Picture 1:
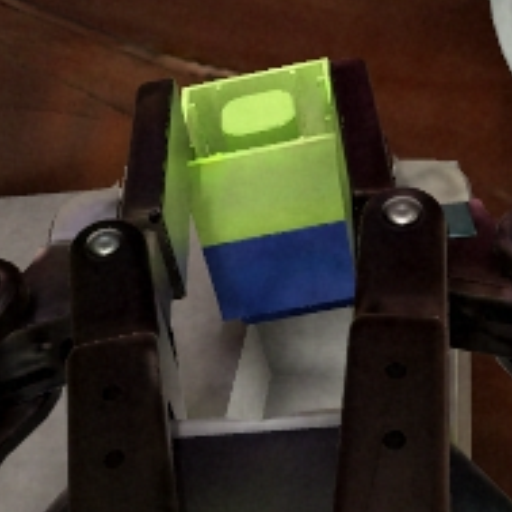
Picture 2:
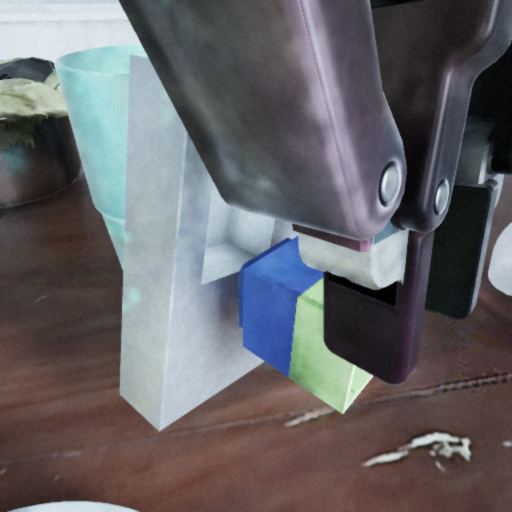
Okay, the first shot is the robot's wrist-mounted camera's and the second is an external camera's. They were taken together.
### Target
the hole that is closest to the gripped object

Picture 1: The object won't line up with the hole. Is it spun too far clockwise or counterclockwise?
It's spun 12.3° too far counterclockwise.
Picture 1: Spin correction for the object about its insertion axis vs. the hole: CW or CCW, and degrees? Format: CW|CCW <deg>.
CW 12.3
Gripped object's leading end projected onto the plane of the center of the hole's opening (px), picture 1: [305, 305]
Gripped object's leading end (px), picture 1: [297, 275]
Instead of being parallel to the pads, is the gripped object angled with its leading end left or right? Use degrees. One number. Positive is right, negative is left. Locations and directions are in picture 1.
4.7
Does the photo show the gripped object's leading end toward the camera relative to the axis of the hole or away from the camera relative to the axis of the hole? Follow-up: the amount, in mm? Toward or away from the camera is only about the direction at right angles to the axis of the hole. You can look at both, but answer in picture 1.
Away, 19 mm
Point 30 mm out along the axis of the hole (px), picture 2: [322, 258]
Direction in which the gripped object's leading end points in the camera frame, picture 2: [-0.75, -0.38, 0.54]
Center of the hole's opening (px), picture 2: [244, 225]
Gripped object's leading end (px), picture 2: [264, 282]
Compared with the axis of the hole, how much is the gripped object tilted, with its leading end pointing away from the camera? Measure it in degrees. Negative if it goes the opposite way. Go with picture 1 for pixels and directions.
-0.7
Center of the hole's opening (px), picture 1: [316, 367]
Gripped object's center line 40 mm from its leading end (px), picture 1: [259, 121]
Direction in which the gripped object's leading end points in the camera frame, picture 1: [0.23, 0.86, 0.46]
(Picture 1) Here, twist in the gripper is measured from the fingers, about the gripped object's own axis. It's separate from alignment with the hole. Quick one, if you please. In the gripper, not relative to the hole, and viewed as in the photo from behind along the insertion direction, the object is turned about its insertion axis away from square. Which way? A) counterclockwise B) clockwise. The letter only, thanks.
A
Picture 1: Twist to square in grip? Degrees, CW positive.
+1.8°
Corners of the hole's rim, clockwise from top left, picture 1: [251, 312], [403, 306], [394, 433], [221, 433]
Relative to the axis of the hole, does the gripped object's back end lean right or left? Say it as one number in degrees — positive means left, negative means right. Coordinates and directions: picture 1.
-0.7
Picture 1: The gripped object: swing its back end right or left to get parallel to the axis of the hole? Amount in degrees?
Left, 0.7 degrees
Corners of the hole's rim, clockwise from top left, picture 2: [213, 177], [283, 170], [267, 260], [200, 285]
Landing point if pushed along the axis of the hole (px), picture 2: [245, 272]
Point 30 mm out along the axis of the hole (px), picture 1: [286, 254]
